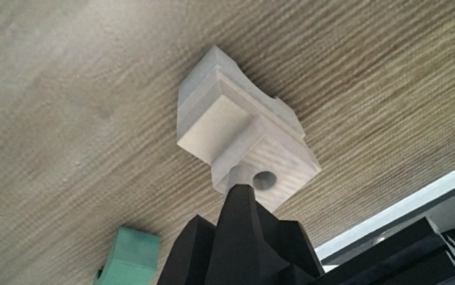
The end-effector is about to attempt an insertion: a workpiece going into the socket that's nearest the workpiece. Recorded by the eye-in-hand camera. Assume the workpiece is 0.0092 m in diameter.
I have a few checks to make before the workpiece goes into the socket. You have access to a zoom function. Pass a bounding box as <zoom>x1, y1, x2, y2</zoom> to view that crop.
<zoom>180, 120, 300, 240</zoom>
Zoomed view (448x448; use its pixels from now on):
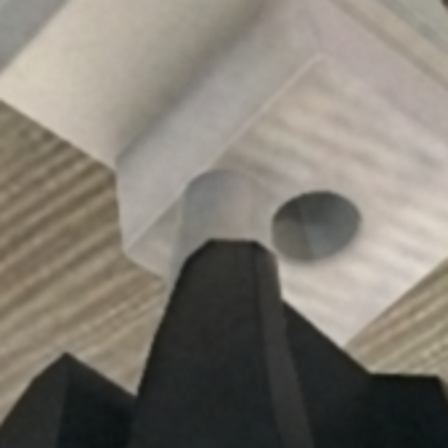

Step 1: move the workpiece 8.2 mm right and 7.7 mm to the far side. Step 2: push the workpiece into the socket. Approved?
No. Tilt the workpiece's back end 10° right and 5° to the far side, pivoting on its leading end. Then make that move, and slide it straight in.

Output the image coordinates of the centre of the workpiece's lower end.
(225, 205)

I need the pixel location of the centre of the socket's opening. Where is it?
(315, 231)

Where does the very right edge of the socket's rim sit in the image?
(361, 220)

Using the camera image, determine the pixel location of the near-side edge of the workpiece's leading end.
(216, 167)

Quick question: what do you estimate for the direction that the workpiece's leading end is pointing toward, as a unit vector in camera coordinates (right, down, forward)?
[0.09, -0.51, 0.86]

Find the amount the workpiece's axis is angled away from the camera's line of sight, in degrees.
36

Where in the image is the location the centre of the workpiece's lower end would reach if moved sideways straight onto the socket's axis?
(318, 243)

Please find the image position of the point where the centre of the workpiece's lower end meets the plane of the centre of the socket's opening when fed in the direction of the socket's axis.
(223, 193)
